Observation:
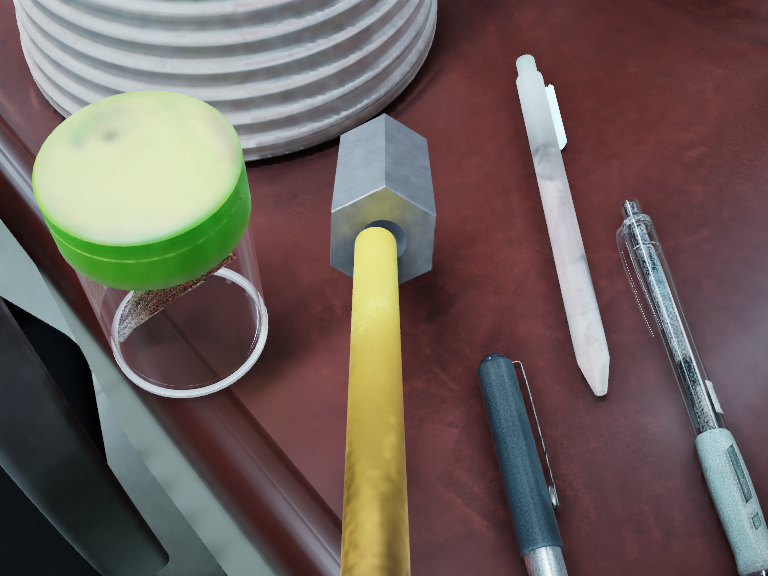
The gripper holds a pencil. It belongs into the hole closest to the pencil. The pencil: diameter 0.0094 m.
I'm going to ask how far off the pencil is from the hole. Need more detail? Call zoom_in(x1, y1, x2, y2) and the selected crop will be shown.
zoom_in(310, 180, 460, 330)
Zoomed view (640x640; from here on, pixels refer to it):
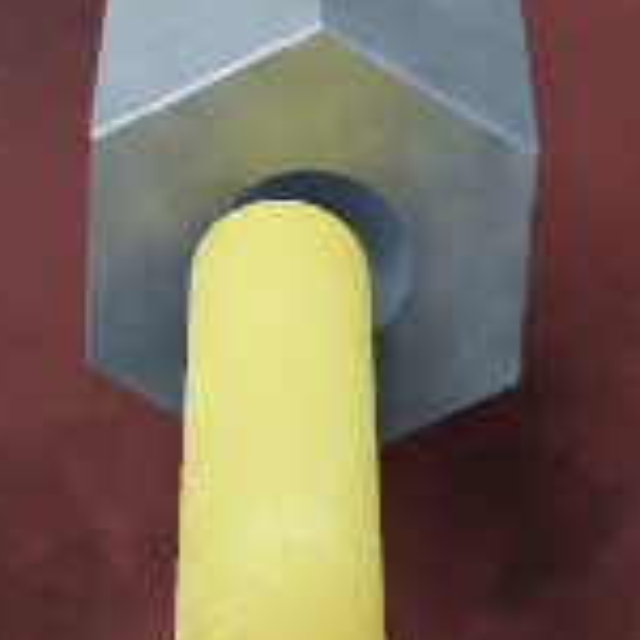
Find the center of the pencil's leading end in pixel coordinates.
(280, 280)
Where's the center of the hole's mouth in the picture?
(309, 263)
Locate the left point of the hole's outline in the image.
(206, 262)
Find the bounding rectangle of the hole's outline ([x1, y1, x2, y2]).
[207, 170, 410, 354]
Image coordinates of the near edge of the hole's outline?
(310, 169)
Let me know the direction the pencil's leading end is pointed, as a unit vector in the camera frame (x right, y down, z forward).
[-0.01, -0.50, 0.87]
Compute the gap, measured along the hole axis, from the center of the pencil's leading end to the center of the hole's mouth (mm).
2
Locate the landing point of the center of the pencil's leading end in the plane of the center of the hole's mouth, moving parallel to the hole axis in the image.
(280, 264)
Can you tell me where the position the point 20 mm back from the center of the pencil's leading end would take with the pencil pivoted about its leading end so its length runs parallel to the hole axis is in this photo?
(277, 461)
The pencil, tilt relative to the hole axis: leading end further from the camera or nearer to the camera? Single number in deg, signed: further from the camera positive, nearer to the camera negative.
-1
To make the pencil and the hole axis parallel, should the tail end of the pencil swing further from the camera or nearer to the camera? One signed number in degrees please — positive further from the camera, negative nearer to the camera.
-1
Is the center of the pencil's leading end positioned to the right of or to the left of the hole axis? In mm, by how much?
2 mm left
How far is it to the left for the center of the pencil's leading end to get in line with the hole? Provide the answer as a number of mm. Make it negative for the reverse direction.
-2
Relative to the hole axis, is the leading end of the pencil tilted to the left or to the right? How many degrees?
0 degrees
